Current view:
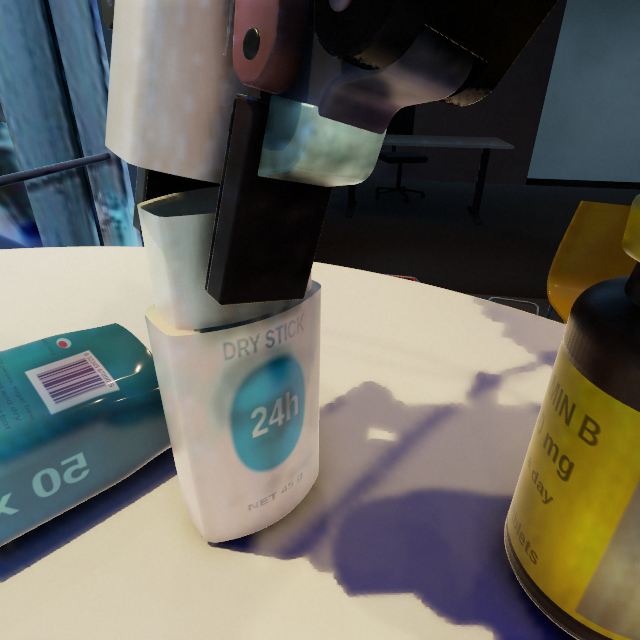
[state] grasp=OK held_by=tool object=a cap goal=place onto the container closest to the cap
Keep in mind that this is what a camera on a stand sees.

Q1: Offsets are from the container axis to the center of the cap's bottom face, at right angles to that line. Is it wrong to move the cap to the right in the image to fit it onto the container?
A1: No
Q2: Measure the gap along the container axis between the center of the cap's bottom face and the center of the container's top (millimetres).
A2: 6.3
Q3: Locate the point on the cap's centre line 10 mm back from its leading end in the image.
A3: (229, 122)
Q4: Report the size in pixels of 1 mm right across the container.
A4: 4.3
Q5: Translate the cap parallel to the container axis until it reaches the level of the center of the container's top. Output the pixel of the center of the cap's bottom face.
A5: (223, 198)
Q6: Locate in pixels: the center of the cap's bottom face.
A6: (221, 169)
